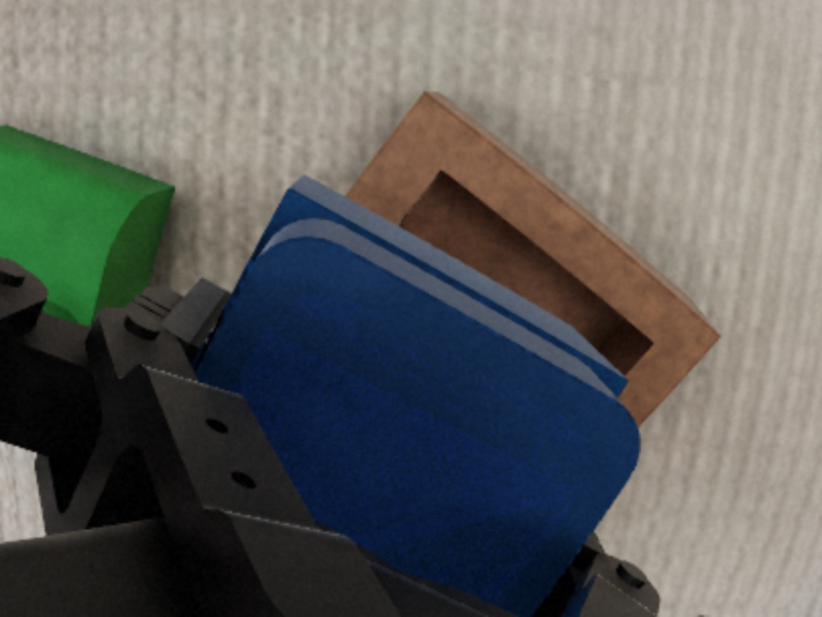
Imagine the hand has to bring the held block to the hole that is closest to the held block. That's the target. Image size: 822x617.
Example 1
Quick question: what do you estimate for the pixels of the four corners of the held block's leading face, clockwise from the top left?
[302, 173], [573, 327], [419, 566], [163, 439]
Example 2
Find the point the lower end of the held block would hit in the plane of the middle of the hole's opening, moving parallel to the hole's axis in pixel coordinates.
[387, 340]
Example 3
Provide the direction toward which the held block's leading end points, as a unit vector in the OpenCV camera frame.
[-0.03, -0.27, 0.96]
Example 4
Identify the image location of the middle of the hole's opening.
[464, 360]
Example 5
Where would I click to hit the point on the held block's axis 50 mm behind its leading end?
[370, 487]
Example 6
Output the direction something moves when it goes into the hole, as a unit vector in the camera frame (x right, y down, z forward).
[0.15, -0.30, 0.94]
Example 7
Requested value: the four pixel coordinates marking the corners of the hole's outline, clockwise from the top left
[441, 169], [654, 343], [482, 527], [281, 376]
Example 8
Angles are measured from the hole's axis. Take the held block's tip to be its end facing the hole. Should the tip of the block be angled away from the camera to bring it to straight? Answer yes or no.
no
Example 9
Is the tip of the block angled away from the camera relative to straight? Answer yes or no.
yes
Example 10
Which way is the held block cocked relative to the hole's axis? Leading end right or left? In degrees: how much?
left, 9.5°
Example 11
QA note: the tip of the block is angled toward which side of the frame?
Left
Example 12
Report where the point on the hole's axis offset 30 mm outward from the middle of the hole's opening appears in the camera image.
[456, 404]
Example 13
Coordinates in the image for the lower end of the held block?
[365, 384]
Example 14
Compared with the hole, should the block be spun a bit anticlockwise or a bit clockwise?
clockwise
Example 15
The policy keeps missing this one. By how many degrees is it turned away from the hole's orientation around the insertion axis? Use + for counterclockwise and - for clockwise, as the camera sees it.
7.5°
